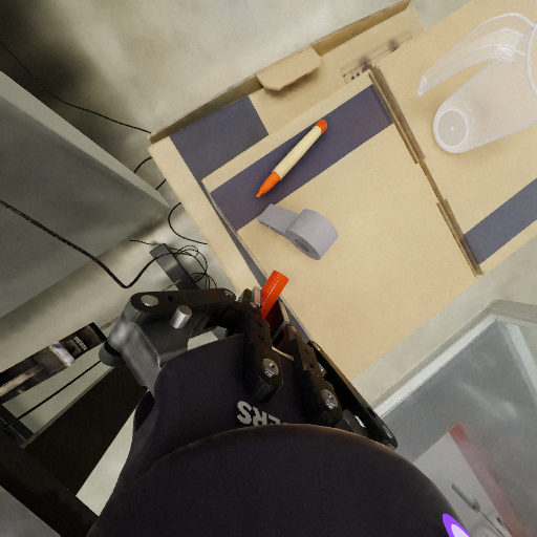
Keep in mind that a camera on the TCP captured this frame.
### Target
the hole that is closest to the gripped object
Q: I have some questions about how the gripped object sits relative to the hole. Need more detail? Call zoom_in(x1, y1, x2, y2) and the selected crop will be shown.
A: zoom_in(240, 220, 350, 330)
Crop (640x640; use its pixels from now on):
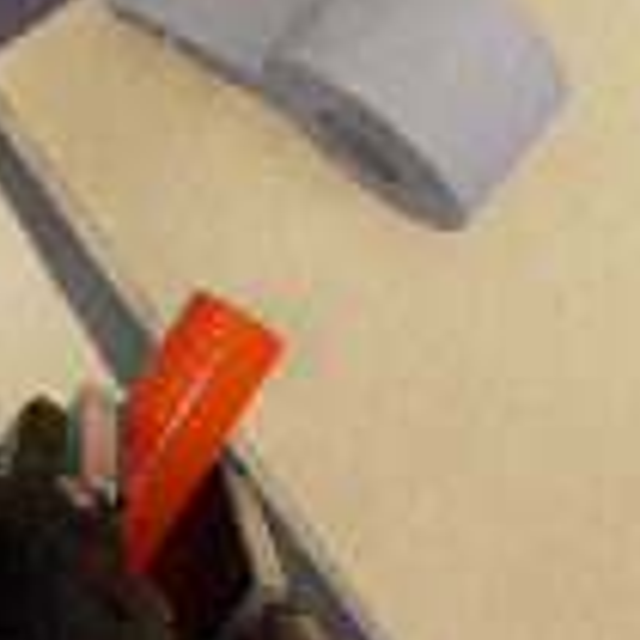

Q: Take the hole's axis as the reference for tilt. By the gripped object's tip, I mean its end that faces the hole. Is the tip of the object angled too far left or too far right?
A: Too far left

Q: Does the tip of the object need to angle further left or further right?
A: Further right

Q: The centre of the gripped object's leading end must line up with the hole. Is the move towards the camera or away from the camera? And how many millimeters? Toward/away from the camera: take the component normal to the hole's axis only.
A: Unclear from this view: probably between 4 mm towards and 12 mm away. I'd look again from closer, or from another side.

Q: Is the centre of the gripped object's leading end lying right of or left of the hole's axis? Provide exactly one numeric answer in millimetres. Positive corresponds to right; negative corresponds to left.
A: 3

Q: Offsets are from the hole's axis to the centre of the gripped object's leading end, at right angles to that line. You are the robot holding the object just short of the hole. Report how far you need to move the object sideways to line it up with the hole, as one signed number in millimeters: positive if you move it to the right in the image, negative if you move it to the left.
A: -3 mm
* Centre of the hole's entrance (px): (358,147)
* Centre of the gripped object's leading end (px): (240,315)
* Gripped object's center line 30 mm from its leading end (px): (138,481)
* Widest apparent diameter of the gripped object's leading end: 107 px
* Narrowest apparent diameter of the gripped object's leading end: 11 px
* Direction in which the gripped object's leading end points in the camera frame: [0.53, -0.84, 0.09]
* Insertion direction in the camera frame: [0.65, -0.76, 0.04]
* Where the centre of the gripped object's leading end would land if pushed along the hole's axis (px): (375,158)
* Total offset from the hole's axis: 4 mm
